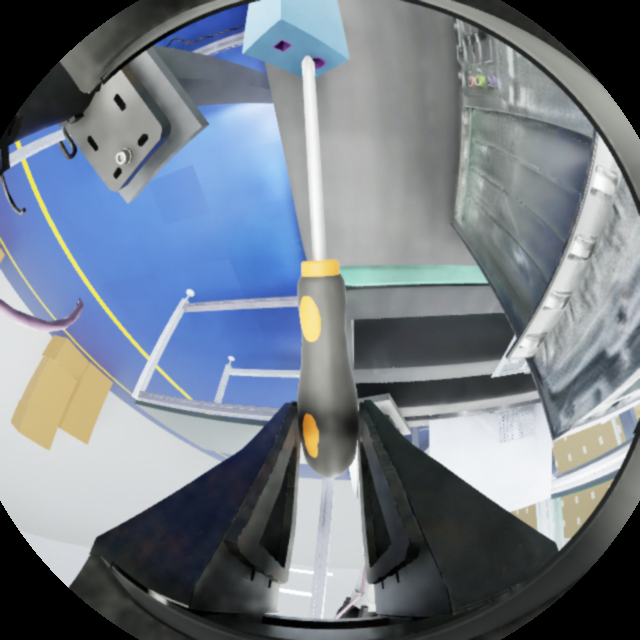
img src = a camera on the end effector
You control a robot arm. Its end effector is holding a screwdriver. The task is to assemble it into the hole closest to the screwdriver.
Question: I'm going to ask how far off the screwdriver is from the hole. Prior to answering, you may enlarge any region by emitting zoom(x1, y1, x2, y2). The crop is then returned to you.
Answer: zoom(270, 10, 370, 110)
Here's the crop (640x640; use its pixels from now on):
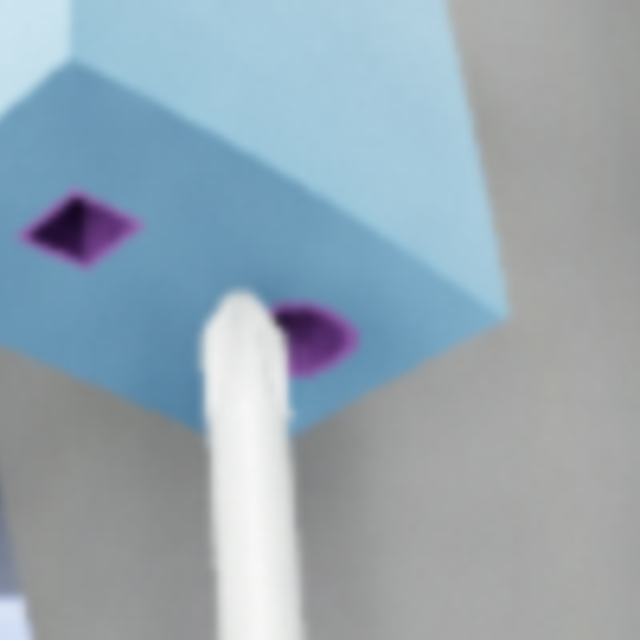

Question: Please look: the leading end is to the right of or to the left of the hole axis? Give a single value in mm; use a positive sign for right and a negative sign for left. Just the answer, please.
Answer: -3

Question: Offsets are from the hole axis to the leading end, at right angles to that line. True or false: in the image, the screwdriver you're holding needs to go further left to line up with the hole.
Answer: False

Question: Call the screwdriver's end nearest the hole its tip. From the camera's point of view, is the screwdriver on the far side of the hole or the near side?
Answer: The near side

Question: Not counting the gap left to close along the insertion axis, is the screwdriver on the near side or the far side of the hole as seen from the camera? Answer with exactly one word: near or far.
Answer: near

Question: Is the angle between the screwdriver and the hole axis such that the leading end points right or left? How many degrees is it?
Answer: 0 deg
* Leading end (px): (240,298)
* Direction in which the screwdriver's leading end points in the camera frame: [-0.06, -0.97, -0.25]
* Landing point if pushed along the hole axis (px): (240,296)
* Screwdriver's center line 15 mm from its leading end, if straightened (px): (253,466)
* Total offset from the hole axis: 6 mm
